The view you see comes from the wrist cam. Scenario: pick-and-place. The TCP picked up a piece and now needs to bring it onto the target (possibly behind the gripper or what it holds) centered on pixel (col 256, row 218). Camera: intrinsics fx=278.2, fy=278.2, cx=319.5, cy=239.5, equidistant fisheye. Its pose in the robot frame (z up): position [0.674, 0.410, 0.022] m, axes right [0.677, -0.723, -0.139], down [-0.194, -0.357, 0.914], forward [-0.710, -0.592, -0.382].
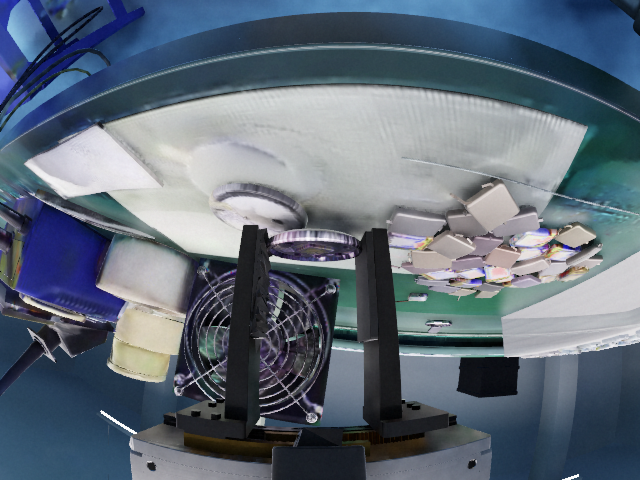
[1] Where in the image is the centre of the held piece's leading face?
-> (314, 239)
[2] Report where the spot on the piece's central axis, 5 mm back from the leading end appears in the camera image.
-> (314, 249)
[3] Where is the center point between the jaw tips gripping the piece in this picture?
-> (314, 241)
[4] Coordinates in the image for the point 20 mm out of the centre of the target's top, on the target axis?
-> (246, 256)
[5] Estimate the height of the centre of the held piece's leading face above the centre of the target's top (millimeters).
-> 7.6 mm
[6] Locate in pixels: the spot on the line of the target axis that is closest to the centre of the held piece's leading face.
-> (252, 232)
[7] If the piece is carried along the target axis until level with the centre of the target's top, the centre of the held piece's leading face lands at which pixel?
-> (316, 224)
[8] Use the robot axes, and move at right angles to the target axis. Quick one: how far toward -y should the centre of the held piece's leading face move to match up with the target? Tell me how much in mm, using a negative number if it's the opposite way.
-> -21.2
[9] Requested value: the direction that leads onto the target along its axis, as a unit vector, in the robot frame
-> [0.00, 0.00, -1.00]
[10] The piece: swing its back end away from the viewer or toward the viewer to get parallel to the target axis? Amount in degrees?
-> toward, 6 degrees
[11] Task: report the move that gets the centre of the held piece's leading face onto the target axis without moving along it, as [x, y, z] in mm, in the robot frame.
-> [-21.6, 21.2, 0.0]
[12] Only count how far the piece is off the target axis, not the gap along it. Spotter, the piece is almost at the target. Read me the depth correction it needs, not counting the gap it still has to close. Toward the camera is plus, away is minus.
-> -7.4 mm
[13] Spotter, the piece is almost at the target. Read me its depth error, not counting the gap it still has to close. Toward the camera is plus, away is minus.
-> +7.4 mm
